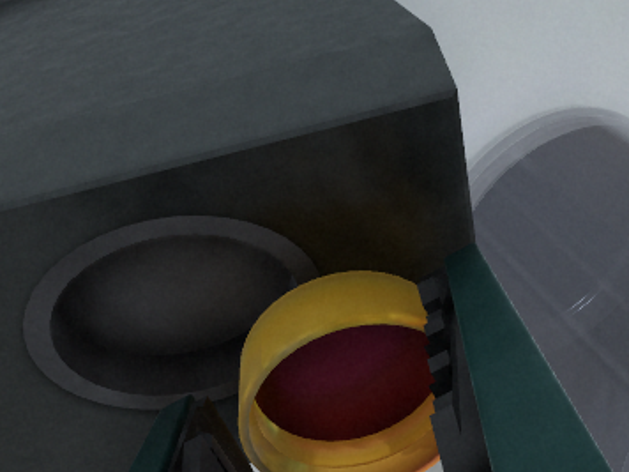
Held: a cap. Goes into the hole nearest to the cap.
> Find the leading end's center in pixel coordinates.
(345, 351)
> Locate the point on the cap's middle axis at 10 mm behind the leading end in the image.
(360, 411)
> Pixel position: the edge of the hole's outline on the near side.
(157, 237)
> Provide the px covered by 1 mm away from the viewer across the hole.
5.7
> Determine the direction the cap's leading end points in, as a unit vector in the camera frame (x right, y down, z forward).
[-0.22, -0.48, 0.85]
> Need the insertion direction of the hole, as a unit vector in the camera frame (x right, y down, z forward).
[-0.23, -0.65, 0.73]
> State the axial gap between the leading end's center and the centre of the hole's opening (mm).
3.7 mm
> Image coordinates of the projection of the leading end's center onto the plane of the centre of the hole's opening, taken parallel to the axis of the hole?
(339, 326)
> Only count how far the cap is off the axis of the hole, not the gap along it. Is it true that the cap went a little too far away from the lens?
Yes
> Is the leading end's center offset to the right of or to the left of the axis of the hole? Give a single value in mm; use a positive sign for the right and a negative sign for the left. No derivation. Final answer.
18.1
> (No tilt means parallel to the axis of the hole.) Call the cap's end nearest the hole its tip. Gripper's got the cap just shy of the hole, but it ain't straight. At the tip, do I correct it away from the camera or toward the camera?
Toward
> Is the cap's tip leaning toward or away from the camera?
It's leaning away from the camera.
